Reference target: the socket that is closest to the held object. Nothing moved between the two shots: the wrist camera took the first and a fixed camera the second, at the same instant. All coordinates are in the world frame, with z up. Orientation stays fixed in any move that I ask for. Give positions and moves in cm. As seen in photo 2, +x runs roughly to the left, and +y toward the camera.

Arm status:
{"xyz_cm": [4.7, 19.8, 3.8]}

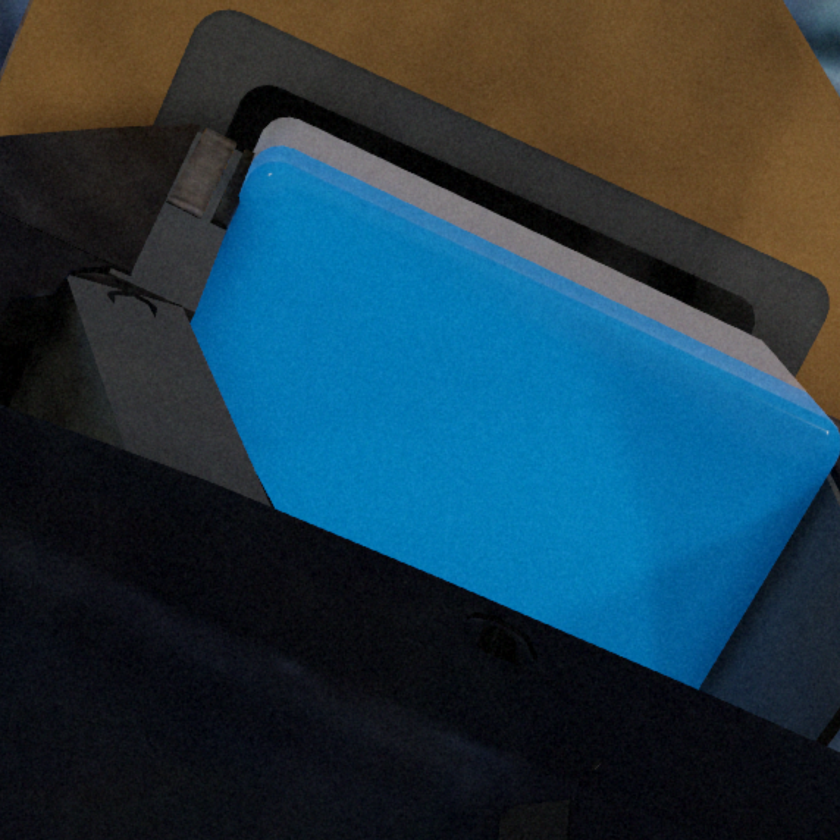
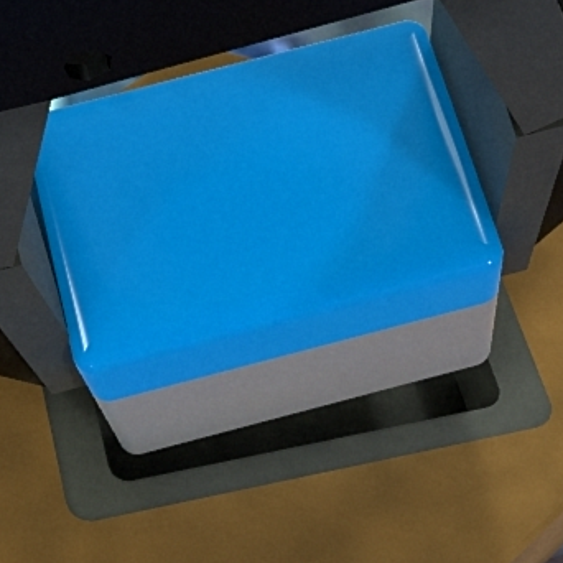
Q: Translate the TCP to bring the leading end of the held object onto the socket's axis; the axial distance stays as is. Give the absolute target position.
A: [4.7, 19.8, 3.8]
